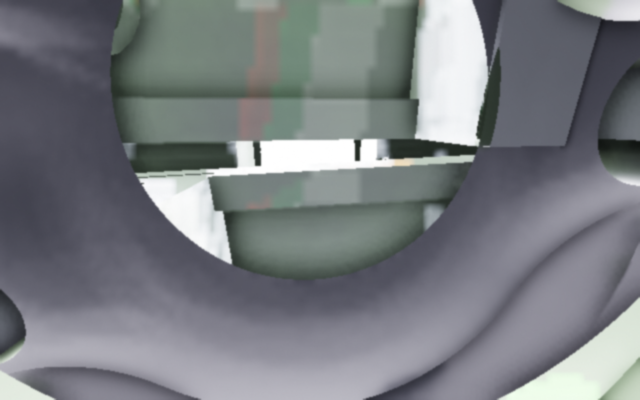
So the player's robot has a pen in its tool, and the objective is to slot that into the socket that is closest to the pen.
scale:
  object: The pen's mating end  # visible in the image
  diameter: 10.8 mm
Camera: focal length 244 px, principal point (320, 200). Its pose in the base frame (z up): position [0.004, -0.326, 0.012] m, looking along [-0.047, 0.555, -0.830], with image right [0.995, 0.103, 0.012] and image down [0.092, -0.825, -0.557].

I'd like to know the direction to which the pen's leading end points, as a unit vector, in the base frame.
[-0.17, 0.97, 0.15]
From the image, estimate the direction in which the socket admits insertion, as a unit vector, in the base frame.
[-0.17, 0.99, 0.00]
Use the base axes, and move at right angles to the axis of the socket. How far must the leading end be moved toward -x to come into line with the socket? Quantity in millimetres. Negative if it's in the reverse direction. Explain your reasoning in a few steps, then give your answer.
Move to the right ≈ 9.2 mm, along [0.99, 0.17, 0.04]
Move further from the camera ≈ 4.4 mm, along [0.04, 0.01, -1.00]
x: 9.2 × 0.99 + 4.4 × 0.04 = 9.3 mm
Answer: -9.3
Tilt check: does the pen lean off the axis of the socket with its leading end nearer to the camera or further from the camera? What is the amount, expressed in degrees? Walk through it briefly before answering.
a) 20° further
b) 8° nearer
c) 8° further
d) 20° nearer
If it were straight, the pen would be seen about 43° from end-on
It's seen about 51° from end-on
Its back end leans 51 - 43 = 8° further from the camera, so its leading end points nearer to the camera
Answer: b
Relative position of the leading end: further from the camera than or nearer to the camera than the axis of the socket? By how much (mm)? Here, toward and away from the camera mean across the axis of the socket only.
nearer, 4.4 mm
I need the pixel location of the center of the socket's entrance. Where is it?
(321, 140)
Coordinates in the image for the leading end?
(305, 141)
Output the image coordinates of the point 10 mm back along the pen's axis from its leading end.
(306, 155)
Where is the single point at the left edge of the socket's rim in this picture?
(311, 141)
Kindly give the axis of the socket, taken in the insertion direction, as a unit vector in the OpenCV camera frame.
[-0.06, -0.83, 0.56]
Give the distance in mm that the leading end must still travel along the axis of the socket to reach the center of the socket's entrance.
4.1 mm
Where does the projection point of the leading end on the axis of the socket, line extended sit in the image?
(321, 145)
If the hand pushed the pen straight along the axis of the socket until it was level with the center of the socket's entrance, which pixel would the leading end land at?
(305, 136)
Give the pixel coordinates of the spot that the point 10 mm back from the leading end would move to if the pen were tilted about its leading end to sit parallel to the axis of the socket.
(305, 153)
